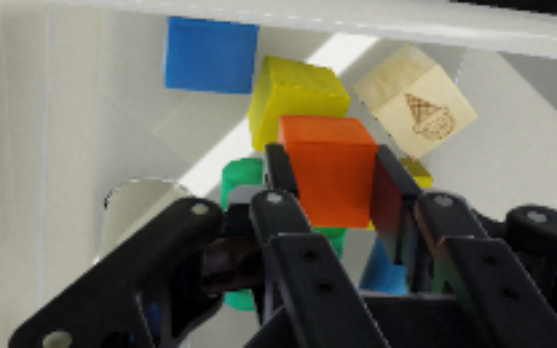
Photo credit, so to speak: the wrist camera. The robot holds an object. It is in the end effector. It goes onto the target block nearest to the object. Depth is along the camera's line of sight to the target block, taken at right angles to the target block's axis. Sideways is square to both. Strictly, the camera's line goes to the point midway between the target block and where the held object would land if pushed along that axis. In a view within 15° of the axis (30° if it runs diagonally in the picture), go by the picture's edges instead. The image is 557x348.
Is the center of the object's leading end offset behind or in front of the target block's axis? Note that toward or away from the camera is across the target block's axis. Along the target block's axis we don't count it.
behind
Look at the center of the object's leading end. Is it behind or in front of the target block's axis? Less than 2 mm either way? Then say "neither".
behind
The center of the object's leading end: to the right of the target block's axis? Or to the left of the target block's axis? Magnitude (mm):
right, 0.4 mm
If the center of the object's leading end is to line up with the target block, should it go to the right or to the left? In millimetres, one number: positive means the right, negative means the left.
-0.4
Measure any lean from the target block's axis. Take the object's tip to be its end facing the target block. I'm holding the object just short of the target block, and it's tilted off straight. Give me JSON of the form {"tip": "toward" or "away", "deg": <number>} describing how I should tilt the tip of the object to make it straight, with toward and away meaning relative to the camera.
{"tip": "toward", "deg": 7}
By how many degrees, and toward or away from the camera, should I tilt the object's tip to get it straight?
7 degrees, toward the camera.
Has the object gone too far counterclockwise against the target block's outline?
Yes
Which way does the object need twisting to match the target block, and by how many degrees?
Clockwise, 12°
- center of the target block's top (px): (301, 125)
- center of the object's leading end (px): (315, 153)
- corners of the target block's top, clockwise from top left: (273, 81), (353, 98), (327, 166), (252, 151)
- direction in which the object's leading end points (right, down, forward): [0.05, -0.27, 0.96]
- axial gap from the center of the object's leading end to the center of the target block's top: 7.5 mm
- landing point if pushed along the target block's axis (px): (310, 143)
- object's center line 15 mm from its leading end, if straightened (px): (324, 174)
